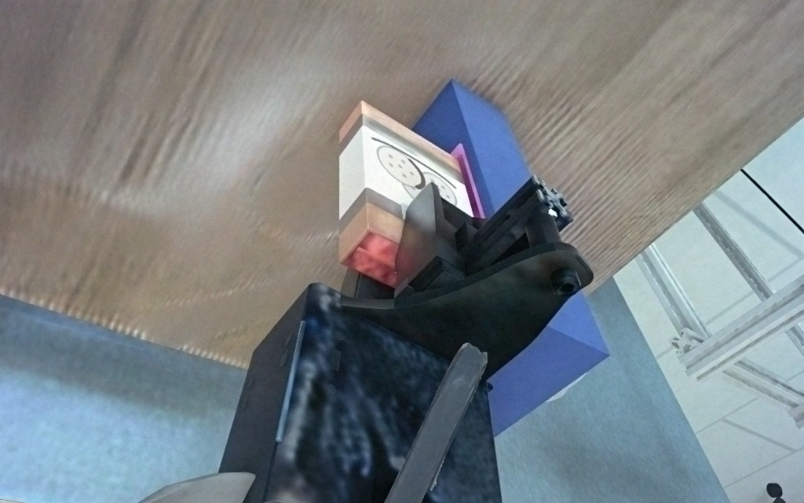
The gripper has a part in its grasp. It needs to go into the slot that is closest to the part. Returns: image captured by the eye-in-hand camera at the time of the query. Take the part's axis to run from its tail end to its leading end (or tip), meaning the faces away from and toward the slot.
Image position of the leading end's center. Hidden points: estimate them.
[460, 229]
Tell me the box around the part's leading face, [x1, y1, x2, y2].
[434, 157, 495, 321]
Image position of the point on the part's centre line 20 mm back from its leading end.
[416, 205]
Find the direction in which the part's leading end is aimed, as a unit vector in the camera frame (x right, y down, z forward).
[0.80, 0.40, 0.44]
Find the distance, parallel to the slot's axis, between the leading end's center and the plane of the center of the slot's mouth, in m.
0.0023 m
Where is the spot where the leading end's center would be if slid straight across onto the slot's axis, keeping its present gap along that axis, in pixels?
[457, 228]
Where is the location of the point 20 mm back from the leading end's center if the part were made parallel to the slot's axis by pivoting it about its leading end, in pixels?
[416, 206]
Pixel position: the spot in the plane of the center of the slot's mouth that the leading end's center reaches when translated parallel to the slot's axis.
[465, 232]
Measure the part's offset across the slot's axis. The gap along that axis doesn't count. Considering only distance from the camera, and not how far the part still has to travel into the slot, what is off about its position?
It is too close to the camera
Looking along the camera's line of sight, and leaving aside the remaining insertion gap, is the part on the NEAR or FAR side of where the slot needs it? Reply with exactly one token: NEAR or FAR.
NEAR
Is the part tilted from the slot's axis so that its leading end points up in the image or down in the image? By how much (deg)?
1° down
